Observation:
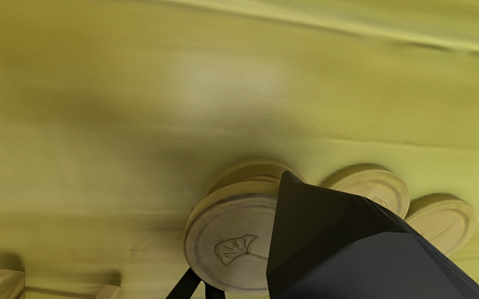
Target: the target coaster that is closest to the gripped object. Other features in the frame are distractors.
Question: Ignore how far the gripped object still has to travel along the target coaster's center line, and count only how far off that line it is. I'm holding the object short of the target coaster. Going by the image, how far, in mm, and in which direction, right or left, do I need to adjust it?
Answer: 6.5 mm, right
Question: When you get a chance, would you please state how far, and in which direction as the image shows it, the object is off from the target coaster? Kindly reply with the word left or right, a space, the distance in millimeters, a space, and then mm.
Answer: left 6.5 mm
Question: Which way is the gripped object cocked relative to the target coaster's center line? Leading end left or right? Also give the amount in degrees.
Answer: 6° right
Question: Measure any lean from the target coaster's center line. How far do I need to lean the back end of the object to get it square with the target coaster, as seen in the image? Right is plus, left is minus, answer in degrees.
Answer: 6°
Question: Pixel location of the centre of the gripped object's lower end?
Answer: [253, 237]
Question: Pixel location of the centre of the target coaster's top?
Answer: [258, 213]
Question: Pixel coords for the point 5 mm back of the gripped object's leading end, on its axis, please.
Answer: [254, 245]
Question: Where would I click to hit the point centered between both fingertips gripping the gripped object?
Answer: [247, 221]
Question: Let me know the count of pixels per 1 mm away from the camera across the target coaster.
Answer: 1.1
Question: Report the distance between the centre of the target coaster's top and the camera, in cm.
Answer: 13.2 cm
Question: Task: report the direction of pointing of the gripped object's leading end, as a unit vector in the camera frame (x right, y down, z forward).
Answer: [0.01, -0.37, 0.93]
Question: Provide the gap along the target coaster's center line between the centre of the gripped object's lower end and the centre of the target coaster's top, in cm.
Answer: 2.00
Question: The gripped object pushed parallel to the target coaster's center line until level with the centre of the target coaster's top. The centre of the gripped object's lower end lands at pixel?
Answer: [249, 214]
